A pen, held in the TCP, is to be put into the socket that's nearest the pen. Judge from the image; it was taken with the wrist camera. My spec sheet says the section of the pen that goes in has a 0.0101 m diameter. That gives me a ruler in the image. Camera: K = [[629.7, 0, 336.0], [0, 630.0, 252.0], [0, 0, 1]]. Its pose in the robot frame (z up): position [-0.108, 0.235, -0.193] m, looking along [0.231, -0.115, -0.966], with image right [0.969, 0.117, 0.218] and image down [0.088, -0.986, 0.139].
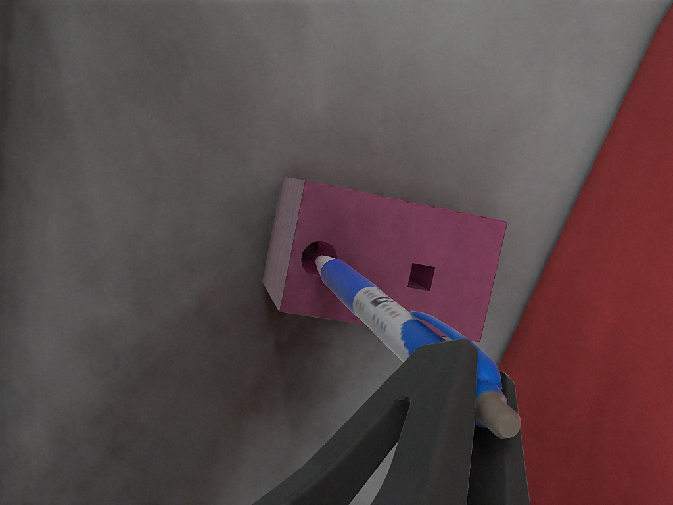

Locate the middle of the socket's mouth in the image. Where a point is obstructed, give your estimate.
x=319, y=259
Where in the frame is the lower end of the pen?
x=321, y=261
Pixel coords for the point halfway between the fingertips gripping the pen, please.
x=467, y=361
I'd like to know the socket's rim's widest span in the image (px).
37
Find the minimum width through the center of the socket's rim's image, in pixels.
35
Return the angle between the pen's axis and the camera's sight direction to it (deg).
17.3
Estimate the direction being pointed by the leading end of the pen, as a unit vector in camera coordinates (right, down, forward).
[-0.25, -0.18, 0.95]
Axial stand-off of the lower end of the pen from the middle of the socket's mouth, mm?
Hard to tell when looking along the axis: probably 0 to 23 mm. A look from the side would help.
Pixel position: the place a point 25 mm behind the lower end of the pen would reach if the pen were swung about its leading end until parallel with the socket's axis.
x=335, y=272
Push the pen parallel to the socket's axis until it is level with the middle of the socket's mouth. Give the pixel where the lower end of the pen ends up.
x=319, y=259
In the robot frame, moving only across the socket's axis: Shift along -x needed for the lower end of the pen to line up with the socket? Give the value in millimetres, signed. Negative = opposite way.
0.0
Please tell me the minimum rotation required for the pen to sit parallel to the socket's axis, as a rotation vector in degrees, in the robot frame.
[-2, -2, 0]
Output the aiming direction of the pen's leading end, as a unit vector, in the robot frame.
[-0.04, 0.04, -1.00]
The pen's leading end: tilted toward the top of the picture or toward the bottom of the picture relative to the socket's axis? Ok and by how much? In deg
2.5° up
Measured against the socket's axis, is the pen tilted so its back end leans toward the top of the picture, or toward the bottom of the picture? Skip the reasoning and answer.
down
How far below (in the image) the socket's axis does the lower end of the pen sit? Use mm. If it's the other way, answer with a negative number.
0.1
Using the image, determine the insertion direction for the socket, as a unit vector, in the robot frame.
[0.00, 0.00, -1.00]
